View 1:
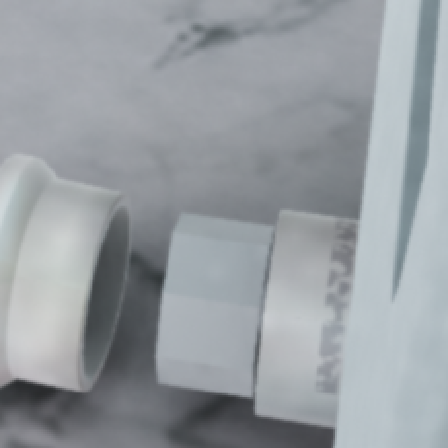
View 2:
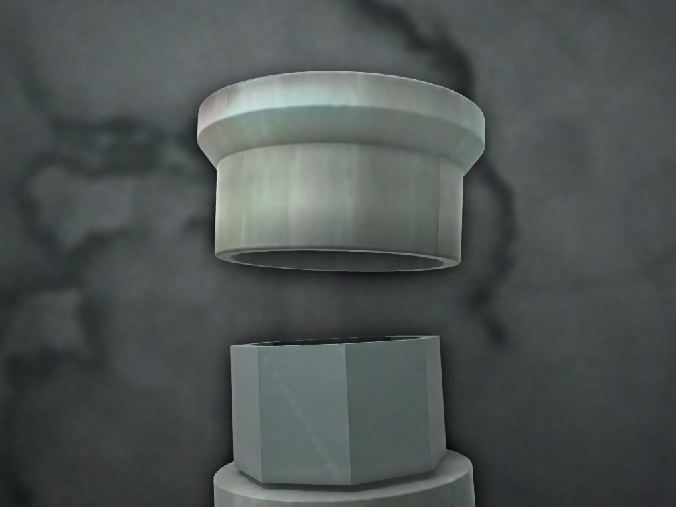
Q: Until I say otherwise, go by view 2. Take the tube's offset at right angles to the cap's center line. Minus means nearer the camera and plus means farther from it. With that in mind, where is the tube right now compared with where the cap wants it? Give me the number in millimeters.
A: -1.6 mm
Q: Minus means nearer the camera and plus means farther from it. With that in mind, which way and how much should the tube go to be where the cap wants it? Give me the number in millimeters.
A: +1.6 mm
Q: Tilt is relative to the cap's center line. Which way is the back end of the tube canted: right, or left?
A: It's canted right.
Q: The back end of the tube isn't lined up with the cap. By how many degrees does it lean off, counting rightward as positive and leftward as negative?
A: +5°
